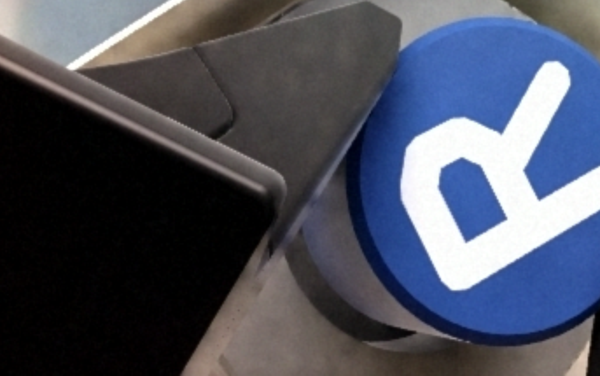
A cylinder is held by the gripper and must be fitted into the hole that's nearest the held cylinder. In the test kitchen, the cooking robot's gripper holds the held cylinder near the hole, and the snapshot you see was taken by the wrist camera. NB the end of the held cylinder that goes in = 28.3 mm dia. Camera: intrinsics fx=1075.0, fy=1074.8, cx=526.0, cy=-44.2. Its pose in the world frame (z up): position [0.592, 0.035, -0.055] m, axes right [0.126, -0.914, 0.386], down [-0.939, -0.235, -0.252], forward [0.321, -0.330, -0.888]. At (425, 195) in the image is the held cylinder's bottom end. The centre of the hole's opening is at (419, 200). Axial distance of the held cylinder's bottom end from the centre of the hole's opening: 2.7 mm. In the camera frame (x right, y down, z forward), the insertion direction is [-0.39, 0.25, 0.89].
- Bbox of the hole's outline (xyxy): [276, 58, 549, 351]
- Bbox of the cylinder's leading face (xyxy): [297, 69, 543, 330]
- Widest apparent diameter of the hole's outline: 293 px
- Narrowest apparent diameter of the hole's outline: 273 px
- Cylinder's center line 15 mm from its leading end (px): (462, 186)
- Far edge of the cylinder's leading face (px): (543, 174)
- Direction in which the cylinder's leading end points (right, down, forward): [-0.33, 0.26, 0.91]
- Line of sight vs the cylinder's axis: 14°
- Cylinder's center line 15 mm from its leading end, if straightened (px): (471, 187)
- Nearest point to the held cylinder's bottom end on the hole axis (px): (427, 199)
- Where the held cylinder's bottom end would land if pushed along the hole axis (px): (417, 196)

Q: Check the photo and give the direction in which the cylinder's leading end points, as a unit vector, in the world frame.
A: [0.01, -0.06, -1.00]

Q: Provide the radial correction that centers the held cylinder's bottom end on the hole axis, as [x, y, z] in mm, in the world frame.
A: [-0.4, -0.3, 0.0]

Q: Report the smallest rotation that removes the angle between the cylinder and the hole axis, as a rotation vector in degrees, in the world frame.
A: [4, 0, 0]

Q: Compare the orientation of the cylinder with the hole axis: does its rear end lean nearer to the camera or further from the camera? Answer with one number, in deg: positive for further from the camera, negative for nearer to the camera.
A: -4

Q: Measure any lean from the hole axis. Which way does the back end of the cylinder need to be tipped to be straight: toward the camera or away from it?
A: The back end needs to be tipped away from the camera.

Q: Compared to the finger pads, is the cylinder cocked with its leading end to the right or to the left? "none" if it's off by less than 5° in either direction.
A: none

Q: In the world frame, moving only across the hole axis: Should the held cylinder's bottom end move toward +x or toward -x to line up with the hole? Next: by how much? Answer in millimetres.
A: -x, 0.4 mm
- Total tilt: 4°
